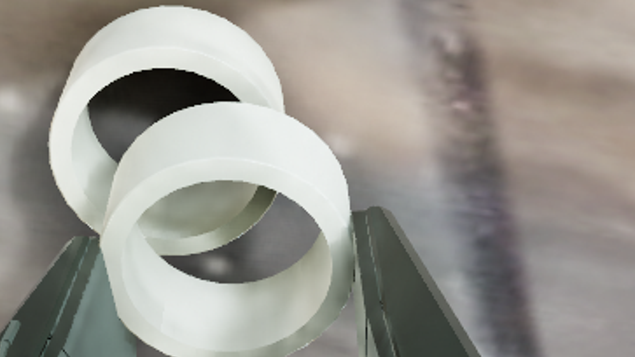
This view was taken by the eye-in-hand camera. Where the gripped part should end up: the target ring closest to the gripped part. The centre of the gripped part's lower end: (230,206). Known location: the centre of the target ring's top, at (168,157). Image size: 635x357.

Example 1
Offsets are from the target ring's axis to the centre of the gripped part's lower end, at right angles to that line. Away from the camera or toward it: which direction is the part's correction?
Toward the camera.

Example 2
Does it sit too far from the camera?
Yes.

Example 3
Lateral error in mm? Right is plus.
6 mm

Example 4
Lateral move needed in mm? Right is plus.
-6 mm
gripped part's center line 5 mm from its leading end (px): (229,237)
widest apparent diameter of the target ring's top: 239 px
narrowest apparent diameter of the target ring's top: 210 px
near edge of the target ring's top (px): (177,45)
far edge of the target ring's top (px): (160,257)
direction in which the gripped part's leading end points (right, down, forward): [-0.04, -0.53, 0.85]
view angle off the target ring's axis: 27°
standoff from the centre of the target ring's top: 3 mm
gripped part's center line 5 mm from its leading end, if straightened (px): (229,235)
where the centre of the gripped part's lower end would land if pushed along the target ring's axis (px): (231,192)
